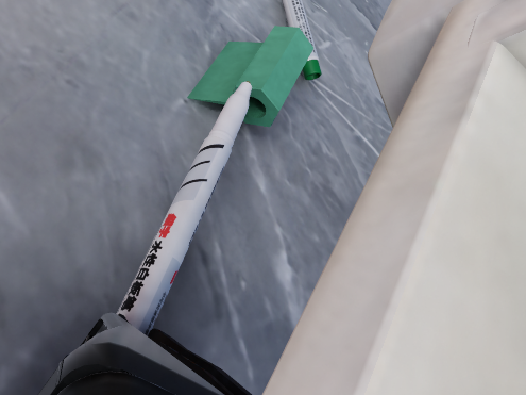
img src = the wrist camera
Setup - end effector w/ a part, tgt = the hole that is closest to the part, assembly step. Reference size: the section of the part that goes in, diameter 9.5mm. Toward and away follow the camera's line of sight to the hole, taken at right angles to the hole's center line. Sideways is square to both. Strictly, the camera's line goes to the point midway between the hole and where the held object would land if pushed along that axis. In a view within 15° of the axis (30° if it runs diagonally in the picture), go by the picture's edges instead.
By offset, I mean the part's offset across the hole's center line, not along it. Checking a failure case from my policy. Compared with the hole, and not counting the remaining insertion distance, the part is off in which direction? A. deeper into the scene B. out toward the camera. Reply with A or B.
B
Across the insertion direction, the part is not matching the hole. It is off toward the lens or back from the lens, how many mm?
Toward the lens, 11.6 mm.
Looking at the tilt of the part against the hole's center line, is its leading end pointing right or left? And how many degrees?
left, 5°
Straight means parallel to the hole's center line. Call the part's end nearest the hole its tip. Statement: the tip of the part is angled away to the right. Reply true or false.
false
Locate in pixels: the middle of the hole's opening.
(252, 107)
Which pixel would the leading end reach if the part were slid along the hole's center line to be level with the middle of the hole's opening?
(249, 81)
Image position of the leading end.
(248, 81)
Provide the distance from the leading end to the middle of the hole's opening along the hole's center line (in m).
0.0004 m
